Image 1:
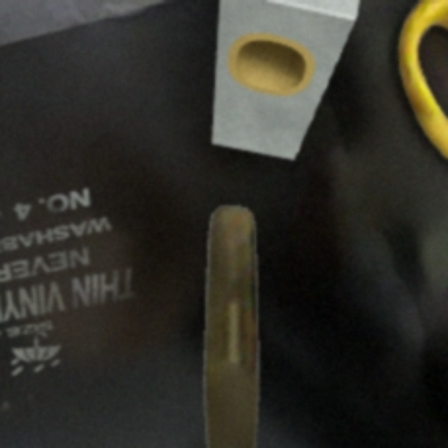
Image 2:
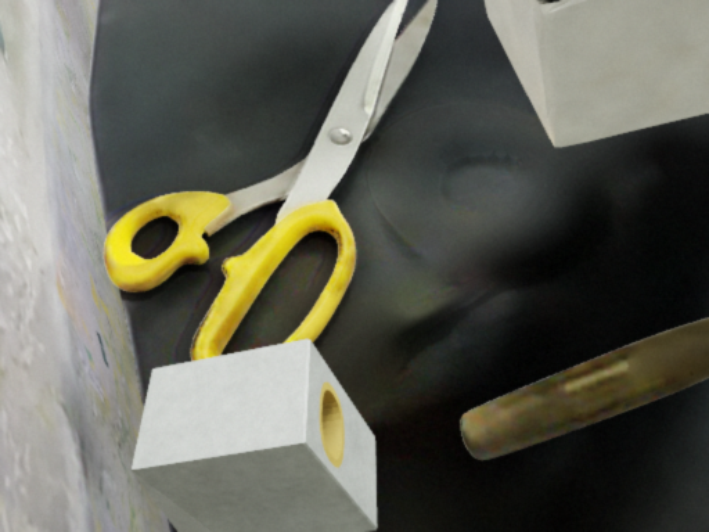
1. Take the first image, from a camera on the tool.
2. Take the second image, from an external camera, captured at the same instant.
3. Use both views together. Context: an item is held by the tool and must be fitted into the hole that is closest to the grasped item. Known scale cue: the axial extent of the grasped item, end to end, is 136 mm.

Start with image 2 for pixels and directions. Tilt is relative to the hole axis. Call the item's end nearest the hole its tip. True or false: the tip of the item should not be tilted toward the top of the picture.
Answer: False
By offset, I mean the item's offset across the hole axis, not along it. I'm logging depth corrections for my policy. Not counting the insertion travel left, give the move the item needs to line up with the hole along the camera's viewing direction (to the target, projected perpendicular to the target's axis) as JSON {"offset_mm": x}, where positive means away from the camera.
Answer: {"offset_mm": -8.7}
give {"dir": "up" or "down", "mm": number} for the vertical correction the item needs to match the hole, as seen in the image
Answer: {"dir": "up", "mm": 8.6}
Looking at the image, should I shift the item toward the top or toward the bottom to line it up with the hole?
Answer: Shift it toward the top of the image.
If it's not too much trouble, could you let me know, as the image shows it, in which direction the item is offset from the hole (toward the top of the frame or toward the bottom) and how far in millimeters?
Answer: Toward the bottom of the frame, 8.6 mm
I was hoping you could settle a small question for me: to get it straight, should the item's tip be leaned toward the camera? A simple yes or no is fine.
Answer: Yes
